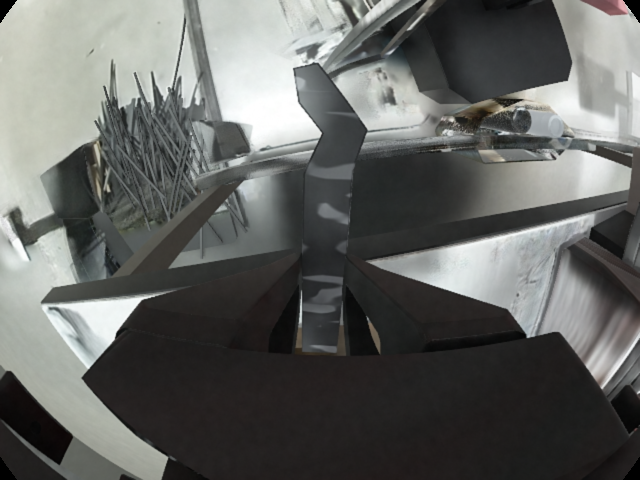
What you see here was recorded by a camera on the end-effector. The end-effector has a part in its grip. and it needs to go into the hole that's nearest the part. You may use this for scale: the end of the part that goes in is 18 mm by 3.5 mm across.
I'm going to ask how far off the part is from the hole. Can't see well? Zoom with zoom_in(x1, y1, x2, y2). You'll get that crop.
zoom_in(250, 250, 380, 380)
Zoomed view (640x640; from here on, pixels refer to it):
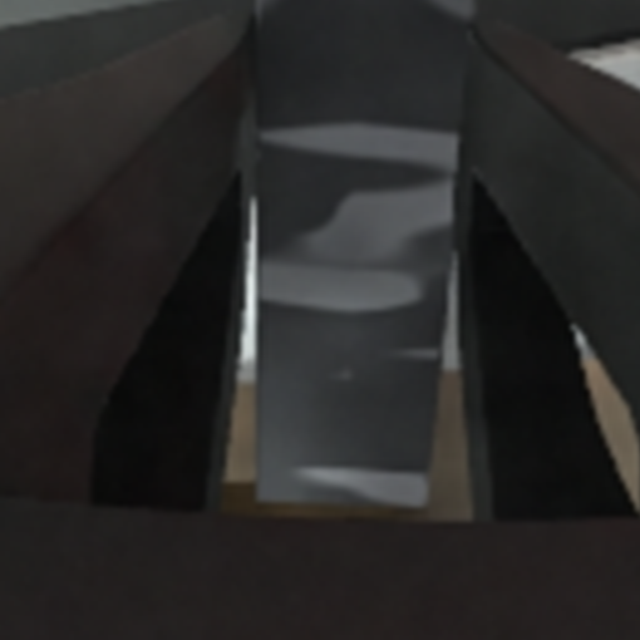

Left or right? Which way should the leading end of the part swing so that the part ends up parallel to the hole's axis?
Right

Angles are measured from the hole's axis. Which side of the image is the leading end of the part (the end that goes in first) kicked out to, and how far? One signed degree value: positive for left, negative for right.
5°

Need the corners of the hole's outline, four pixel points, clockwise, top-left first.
(208, 482), (395, 473), (399, 514), (205, 522)

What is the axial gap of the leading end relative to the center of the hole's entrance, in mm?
1 mm

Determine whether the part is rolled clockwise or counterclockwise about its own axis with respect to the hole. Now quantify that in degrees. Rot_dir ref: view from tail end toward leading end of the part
Clockwise, 3°

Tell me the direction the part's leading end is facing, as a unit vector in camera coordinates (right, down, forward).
[-0.03, 0.89, 0.45]

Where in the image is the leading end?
(341, 495)
